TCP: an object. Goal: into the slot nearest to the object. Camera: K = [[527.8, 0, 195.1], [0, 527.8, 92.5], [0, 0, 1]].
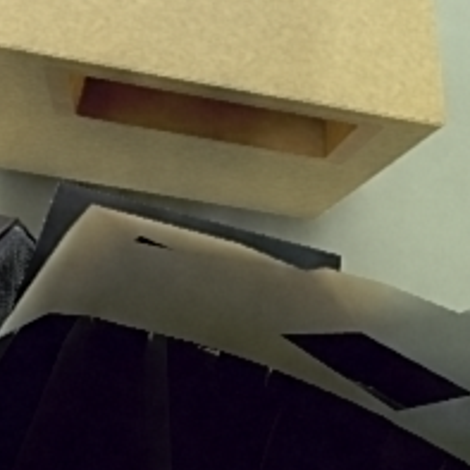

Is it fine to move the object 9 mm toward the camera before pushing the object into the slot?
Not yet. Swing the object's back end 4° right and 4° away from the camera, pivoting on its leading end. Twist it 2° counterclockwise, as seen from its back end. Then make that move, and guide it straight in.
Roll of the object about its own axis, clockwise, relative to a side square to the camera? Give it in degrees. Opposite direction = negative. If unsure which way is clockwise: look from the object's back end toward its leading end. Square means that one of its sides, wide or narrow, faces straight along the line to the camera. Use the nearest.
7
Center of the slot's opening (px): [208, 119]
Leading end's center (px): [193, 232]
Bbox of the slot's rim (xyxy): [68, 72, 359, 159]
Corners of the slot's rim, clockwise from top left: [68, 72], [359, 124], [324, 159], [75, 115]
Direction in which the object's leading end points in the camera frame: [0.20, -0.82, 0.54]
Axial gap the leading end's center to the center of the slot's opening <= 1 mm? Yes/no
No
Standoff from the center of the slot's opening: 21 mm
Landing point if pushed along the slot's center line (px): [206, 137]
